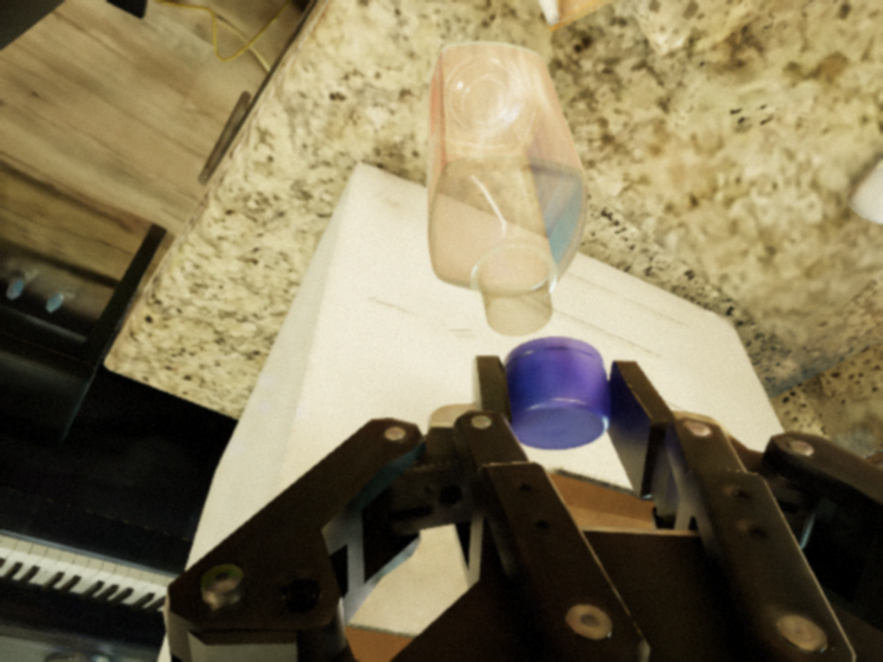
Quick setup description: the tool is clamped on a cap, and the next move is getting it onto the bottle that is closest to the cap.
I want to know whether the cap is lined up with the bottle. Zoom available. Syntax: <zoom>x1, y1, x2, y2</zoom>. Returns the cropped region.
<zoom>410, 220, 670, 480</zoom>
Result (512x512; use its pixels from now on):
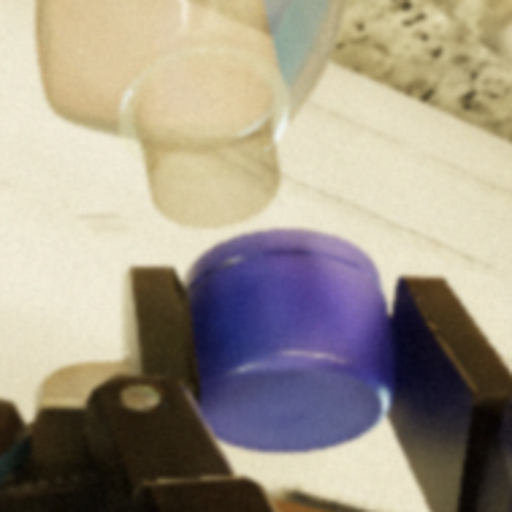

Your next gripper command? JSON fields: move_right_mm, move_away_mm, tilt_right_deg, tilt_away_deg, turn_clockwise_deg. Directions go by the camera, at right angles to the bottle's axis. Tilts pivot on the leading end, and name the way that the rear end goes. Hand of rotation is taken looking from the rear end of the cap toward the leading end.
{"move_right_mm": -7.3, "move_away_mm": 7.3, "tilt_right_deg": 5, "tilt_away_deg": -7, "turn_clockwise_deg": 0}
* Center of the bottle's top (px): (215,185)
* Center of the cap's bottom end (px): (278,284)
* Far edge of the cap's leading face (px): (287,335)
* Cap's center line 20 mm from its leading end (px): (288,402)
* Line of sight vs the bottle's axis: 45 deg
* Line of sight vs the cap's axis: 56 deg
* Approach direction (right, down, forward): [-0.02, -0.71, 0.70]
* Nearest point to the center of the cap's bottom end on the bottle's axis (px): (236,321)
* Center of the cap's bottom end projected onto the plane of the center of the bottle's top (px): (251,147)
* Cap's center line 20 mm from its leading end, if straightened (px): (300,392)
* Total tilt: 8 deg
